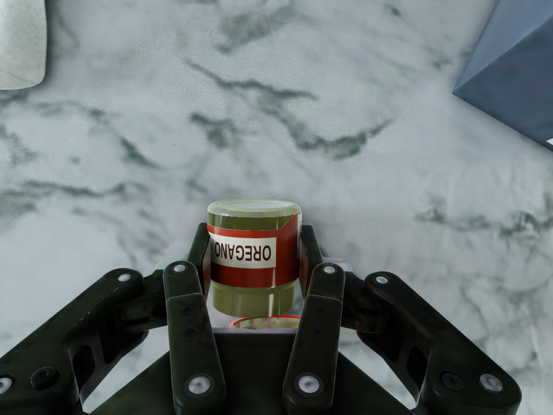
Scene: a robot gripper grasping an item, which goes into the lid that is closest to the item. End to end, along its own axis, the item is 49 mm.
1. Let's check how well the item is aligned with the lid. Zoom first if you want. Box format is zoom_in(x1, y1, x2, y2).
zoom_in(120, 120, 360, 360)
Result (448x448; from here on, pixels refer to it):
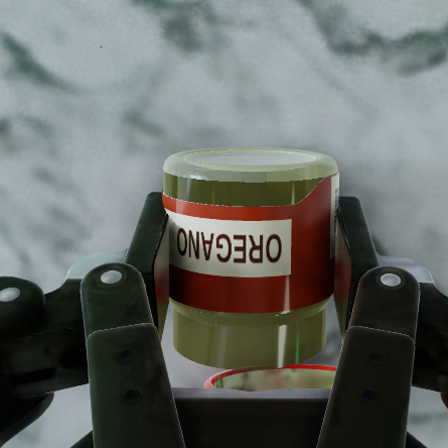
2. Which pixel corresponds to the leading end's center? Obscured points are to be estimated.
(249, 338)
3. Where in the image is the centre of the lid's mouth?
(290, 379)
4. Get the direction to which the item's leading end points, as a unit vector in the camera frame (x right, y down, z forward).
[-0.01, 0.99, 0.14]
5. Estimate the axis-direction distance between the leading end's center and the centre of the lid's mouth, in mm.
10 mm
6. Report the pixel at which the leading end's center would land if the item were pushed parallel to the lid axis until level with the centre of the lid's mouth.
(250, 376)
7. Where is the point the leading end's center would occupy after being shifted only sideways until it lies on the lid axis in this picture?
(290, 340)
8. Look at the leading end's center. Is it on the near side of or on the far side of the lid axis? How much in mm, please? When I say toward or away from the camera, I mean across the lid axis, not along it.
far side, 5 mm
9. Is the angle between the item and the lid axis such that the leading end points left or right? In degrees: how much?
left, 1°
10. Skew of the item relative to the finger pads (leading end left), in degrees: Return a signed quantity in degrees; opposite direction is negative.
-1
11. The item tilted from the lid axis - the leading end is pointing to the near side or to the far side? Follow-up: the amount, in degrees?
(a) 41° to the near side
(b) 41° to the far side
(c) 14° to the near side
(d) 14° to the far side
d
